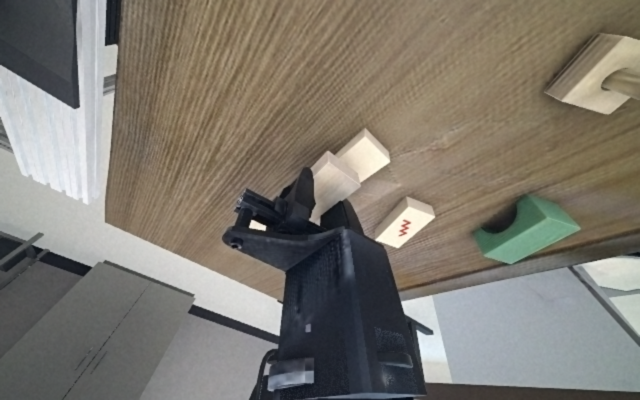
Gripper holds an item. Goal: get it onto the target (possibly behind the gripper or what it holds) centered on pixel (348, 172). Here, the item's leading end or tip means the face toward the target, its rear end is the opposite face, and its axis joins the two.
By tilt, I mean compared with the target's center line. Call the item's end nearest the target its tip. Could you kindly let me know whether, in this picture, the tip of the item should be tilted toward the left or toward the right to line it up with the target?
The tip should be tilted toward the right.
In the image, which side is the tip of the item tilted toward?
Left
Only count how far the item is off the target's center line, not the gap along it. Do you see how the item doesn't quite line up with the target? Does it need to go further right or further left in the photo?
It needs to go further right.
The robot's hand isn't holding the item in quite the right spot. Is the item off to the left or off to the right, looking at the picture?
It's off to the left.
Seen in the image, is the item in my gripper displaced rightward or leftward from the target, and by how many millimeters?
Leftward, 23.8 mm
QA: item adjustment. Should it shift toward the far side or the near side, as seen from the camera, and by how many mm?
Near side, 3.3 mm
